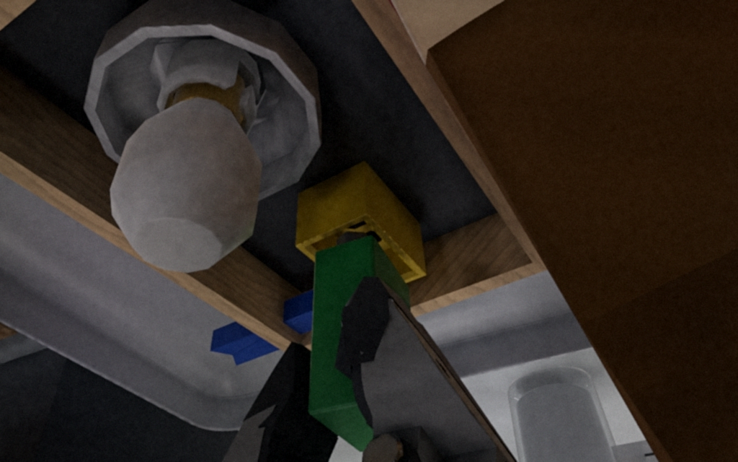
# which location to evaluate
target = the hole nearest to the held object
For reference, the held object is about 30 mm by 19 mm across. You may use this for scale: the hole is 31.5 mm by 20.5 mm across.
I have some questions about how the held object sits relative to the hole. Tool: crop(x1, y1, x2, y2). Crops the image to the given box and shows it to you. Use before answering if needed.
crop(230, 90, 600, 460)
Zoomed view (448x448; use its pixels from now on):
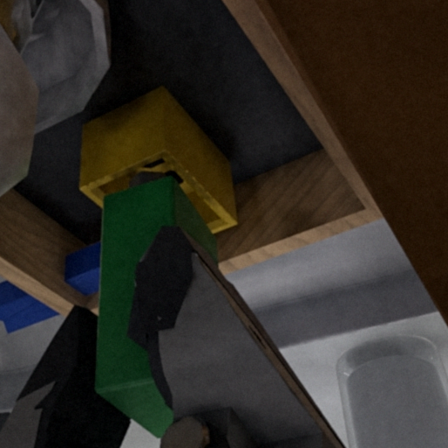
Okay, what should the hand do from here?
Twist the held object 8° anticlockwise, as seen from its back end. Move the held object 10 mm further from the camera. Then slide it straight in.
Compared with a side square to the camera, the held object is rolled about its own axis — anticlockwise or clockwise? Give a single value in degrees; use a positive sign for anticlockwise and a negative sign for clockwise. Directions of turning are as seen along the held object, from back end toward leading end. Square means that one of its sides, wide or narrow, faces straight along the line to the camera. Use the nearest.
23
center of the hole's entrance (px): (161, 207)
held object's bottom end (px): (159, 194)
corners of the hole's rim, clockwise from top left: (91, 190), (163, 158), (226, 223), (159, 249)
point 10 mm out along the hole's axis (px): (162, 238)
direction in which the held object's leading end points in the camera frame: [-0.03, -0.77, 0.64]
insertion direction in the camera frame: [-0.04, -0.76, 0.65]
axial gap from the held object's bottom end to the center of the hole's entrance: 3 mm
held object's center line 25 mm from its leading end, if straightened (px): (162, 278)
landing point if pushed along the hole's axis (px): (158, 185)
